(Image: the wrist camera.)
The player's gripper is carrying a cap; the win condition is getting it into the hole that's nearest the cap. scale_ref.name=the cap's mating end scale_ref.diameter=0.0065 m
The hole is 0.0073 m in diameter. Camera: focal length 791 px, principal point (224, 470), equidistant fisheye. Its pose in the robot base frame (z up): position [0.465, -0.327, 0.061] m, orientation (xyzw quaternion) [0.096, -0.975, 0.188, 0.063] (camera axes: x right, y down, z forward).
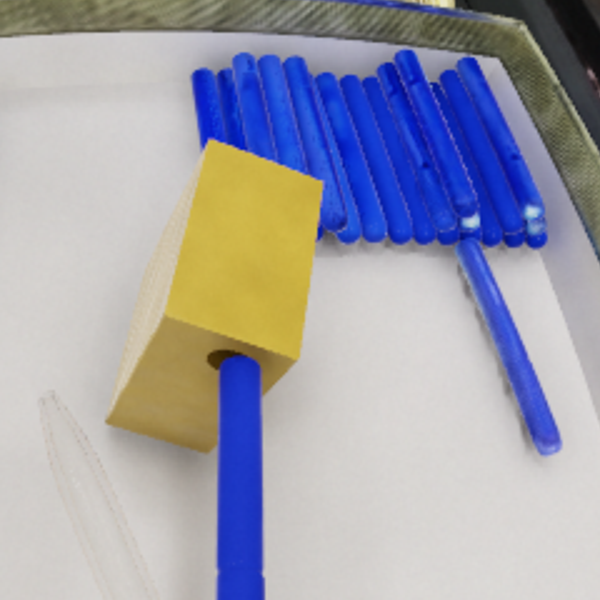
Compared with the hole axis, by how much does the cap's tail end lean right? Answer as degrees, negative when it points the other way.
8.4

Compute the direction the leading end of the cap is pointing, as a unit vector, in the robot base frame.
[0.14, -0.98, -0.12]

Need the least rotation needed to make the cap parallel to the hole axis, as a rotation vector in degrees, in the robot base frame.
[-7, 0, -8]

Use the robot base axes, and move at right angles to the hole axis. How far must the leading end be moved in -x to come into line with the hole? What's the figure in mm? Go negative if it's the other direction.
-2

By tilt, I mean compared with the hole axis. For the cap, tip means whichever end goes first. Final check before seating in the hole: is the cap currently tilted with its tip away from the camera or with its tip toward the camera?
It is tilted with its tip 6.5° away from the camera.

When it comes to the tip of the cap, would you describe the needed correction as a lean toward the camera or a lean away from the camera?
Toward
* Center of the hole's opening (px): (229, 362)
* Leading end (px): (239, 367)
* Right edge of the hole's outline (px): (253, 366)
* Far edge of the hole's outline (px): (227, 373)
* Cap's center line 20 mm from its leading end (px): (240, 482)
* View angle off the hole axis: 60.0 deg
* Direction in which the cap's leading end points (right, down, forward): [0.01, -0.88, 0.47]
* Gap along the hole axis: 1 mm
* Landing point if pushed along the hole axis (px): (240, 364)
